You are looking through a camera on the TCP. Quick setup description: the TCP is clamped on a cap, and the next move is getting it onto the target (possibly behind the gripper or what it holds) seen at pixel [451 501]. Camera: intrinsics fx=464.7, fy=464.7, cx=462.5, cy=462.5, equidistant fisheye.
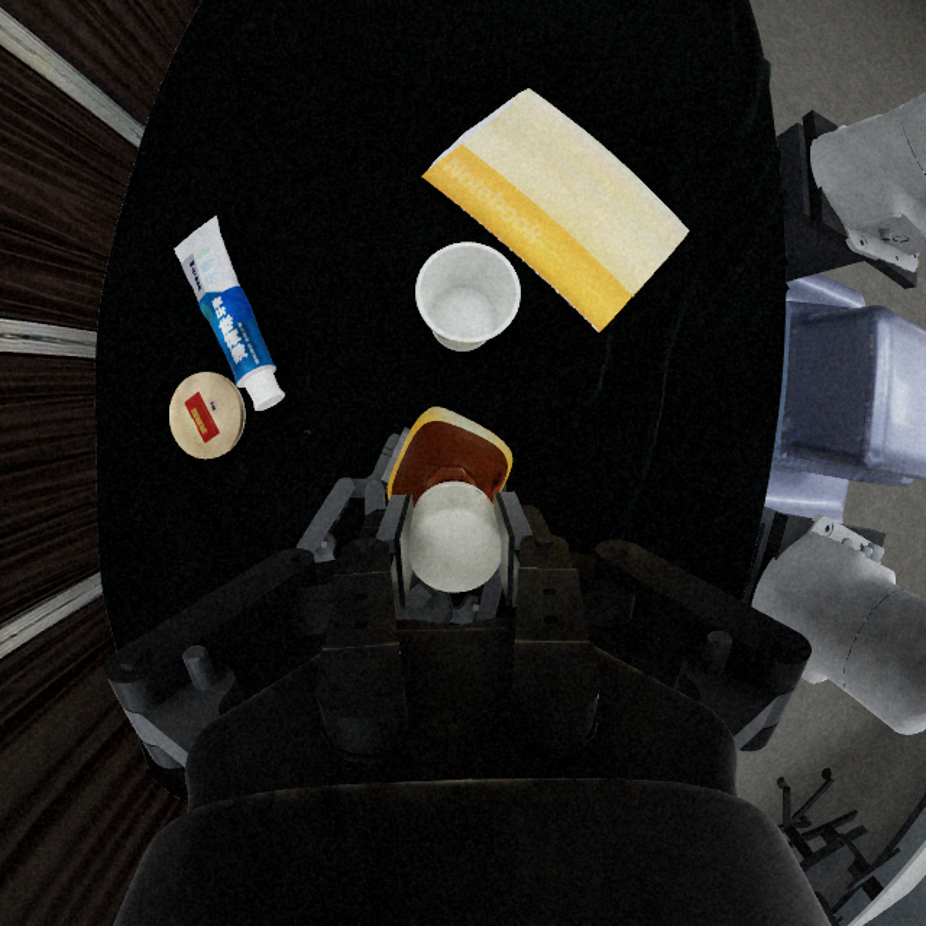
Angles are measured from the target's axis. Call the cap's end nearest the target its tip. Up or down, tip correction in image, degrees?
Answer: Down 8.2°
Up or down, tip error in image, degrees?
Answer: Up 8.2°
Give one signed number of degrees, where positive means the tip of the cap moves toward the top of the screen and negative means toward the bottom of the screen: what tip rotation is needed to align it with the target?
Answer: -8.2
